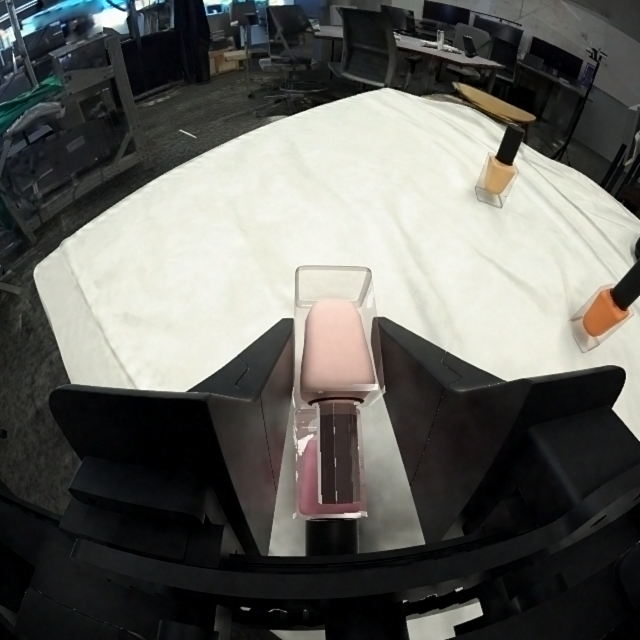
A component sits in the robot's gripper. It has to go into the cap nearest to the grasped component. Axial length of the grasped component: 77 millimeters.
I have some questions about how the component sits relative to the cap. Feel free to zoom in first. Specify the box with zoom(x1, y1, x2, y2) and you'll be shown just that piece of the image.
zoom(210, 380, 390, 560)
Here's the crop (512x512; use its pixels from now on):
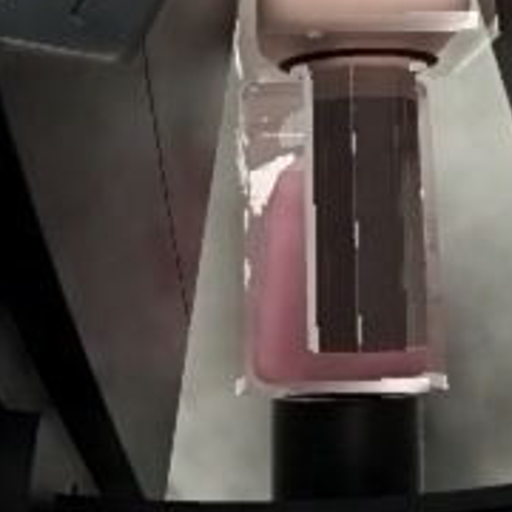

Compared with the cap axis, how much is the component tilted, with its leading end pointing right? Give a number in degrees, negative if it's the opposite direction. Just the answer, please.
0

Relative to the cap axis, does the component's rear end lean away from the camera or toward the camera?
toward

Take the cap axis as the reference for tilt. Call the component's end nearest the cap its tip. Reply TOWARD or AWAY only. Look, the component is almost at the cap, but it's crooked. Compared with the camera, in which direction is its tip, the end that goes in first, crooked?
AWAY

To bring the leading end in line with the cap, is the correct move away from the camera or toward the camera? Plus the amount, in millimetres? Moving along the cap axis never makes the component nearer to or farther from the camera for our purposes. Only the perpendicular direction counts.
Unclear from this view: somewhere between 12.0 mm toward and 16.0 mm away. I'd look again from closer, or from another side.
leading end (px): (367, 347)
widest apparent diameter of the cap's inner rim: 127 px
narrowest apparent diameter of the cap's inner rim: 6 px
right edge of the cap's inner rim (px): (409, 393)
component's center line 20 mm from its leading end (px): (362, 170)
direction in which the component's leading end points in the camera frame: [0.02, 0.90, -0.44]
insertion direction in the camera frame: [0.01, 0.83, -0.55]
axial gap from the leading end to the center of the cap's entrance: 5.6 mm
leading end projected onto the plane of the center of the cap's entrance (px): (368, 397)
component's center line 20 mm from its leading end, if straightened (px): (363, 173)
